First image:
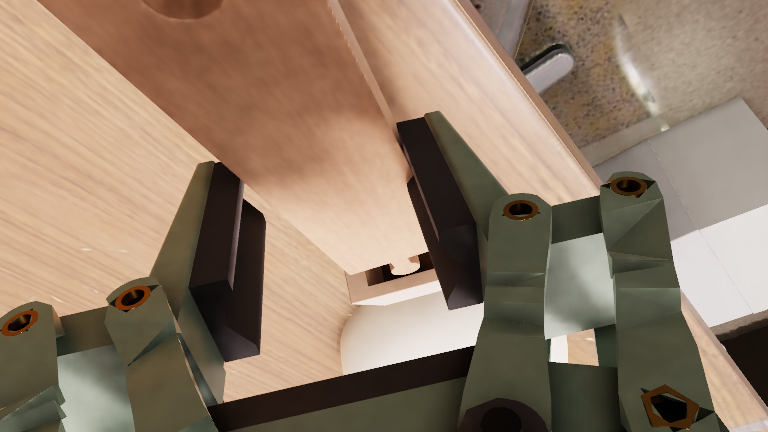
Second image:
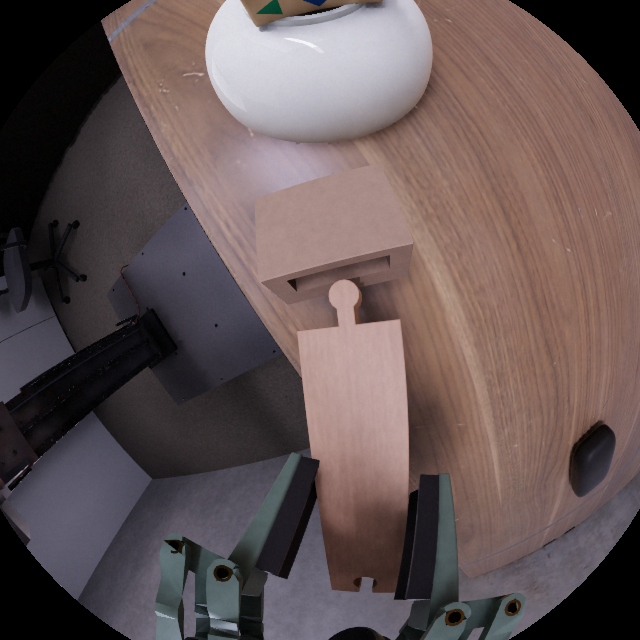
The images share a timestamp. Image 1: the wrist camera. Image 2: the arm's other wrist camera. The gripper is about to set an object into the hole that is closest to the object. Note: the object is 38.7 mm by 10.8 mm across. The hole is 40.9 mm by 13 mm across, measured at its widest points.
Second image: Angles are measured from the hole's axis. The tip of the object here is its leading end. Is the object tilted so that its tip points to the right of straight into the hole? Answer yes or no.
yes
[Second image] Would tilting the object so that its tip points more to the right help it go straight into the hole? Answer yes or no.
no
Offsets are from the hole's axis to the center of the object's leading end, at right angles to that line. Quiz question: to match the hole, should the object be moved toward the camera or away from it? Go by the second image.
Away from it
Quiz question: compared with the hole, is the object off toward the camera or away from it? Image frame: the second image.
Toward it
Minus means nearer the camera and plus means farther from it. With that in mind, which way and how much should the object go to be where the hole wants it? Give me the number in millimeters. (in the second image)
+1.3 mm
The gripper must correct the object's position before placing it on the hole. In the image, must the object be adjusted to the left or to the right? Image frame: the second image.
To the left
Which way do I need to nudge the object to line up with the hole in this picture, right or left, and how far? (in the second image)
Left, 0.9 mm
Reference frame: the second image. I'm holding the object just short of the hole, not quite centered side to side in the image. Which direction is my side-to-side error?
Rightward.
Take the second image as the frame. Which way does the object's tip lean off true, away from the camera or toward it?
Toward
